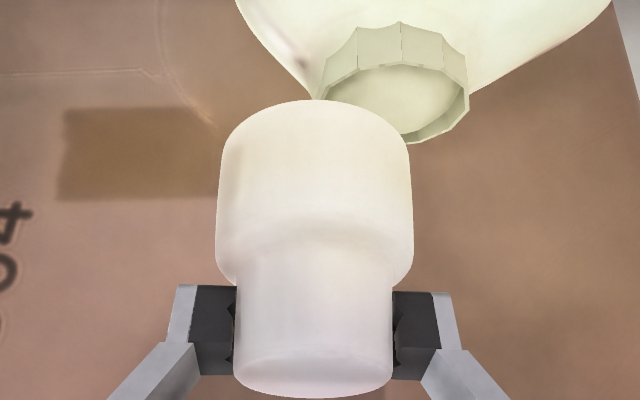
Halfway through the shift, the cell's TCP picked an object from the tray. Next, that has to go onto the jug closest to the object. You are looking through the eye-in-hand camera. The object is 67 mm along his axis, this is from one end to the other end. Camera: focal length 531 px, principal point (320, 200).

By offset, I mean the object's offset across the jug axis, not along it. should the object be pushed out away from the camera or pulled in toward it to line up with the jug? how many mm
pushed out away from the camera, 5.1 mm
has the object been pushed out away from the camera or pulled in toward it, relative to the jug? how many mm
pulled in toward the camera, 5.1 mm
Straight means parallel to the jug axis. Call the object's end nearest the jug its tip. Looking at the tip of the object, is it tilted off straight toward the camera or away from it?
Away
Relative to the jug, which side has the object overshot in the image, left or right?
Left
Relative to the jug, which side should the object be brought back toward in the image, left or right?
Right
